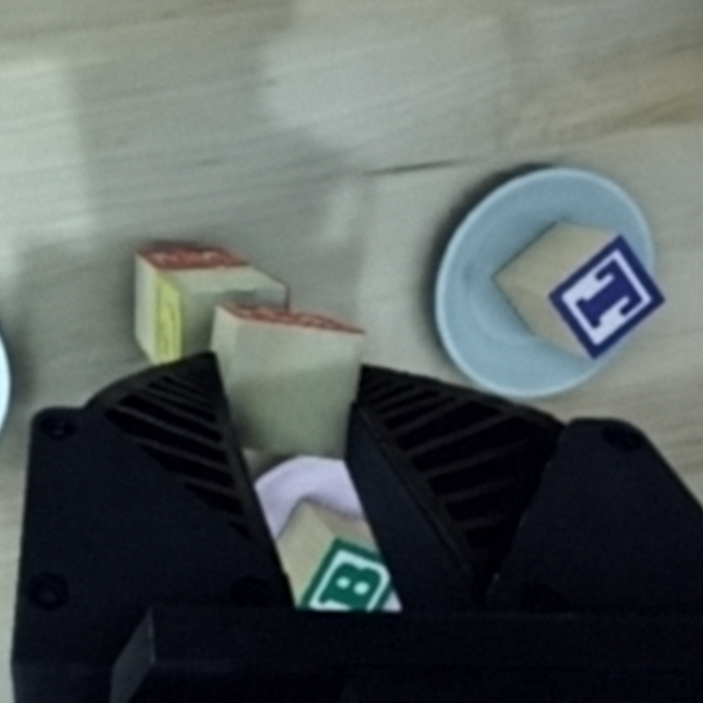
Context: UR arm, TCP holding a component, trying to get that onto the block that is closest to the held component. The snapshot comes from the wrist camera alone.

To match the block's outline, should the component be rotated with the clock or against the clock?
against
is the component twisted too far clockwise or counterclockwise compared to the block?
clockwise
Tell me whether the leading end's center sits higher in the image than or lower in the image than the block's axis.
Lower
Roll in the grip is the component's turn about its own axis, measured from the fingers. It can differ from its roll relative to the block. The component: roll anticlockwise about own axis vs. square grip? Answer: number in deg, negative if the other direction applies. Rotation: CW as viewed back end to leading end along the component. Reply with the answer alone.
-5.9
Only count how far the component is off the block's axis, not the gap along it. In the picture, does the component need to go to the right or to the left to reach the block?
It needs to go to the left.
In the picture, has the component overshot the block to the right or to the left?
It has overshot to the right.
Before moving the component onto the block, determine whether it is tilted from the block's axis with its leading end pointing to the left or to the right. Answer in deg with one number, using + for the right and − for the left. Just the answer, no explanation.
7.5
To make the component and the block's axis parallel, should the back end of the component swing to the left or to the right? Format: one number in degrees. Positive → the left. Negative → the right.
-7.5
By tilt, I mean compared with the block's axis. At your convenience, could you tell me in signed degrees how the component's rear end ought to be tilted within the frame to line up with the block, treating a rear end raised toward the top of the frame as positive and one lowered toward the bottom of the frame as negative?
-7.2°
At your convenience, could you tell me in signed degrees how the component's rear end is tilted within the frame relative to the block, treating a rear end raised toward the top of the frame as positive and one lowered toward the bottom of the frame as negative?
+7.2°
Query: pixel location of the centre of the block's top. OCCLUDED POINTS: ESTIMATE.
(234, 342)
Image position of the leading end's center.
(263, 366)
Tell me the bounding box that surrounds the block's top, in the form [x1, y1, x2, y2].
[179, 286, 289, 397]
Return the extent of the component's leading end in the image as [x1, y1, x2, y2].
[200, 301, 328, 429]
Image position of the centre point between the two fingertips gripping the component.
(275, 356)
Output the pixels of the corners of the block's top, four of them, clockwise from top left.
(179, 293), (289, 286), (287, 388), (180, 397)
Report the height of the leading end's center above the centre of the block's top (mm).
7.3
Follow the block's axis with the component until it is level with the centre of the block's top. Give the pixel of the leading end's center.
(254, 357)
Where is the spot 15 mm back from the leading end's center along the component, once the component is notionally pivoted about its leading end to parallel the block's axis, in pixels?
(285, 384)
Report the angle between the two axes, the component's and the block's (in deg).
10.4
